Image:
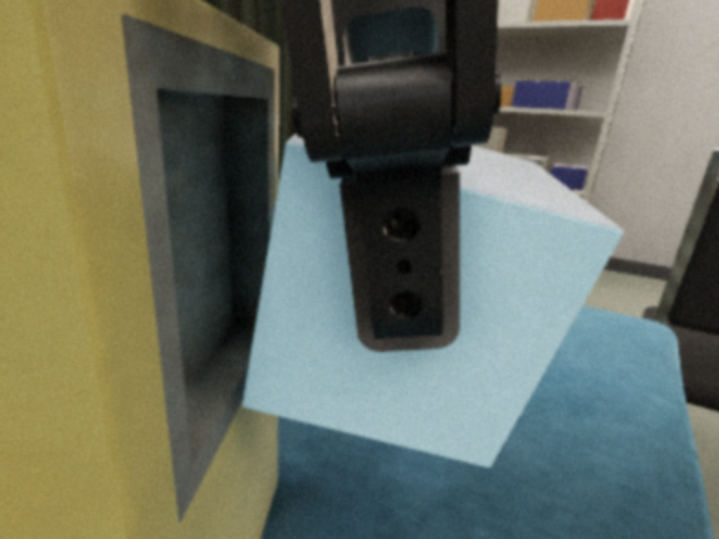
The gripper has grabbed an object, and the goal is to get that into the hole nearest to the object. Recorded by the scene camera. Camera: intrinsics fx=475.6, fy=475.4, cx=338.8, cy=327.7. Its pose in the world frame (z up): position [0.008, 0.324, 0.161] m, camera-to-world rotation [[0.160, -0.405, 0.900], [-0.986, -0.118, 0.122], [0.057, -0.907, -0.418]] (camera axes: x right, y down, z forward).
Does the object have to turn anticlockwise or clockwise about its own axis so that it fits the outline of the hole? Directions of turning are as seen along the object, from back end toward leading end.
Clockwise
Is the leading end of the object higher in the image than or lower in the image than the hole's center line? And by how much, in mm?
Higher, 4.4 mm
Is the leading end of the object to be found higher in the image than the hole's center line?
Yes
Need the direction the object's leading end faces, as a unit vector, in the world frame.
[-0.08, 0.98, 0.18]
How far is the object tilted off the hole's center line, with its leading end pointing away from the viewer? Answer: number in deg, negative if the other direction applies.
-4
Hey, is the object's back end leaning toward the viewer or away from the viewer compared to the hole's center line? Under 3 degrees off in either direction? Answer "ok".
Away
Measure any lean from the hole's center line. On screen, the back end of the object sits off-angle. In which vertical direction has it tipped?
Down
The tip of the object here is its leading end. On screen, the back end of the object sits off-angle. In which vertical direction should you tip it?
Up
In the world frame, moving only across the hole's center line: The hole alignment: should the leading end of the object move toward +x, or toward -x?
-x
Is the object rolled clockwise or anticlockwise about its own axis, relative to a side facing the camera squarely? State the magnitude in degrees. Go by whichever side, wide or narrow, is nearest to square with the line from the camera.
Anticlockwise, 22 degrees
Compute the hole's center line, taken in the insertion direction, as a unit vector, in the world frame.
[-0.07, 1.00, 0.00]
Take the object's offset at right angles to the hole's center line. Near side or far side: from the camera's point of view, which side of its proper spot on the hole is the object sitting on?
Far side
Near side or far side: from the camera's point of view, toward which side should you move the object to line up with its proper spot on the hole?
Near side
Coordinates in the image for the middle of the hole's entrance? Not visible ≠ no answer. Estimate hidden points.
(235, 255)
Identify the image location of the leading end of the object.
(288, 243)
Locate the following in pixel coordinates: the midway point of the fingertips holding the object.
(404, 274)
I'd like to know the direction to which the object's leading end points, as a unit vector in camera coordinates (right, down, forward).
[-0.97, -0.25, -0.03]
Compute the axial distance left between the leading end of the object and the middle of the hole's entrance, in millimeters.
10.1 mm
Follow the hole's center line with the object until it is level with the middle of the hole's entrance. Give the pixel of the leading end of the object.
(254, 240)
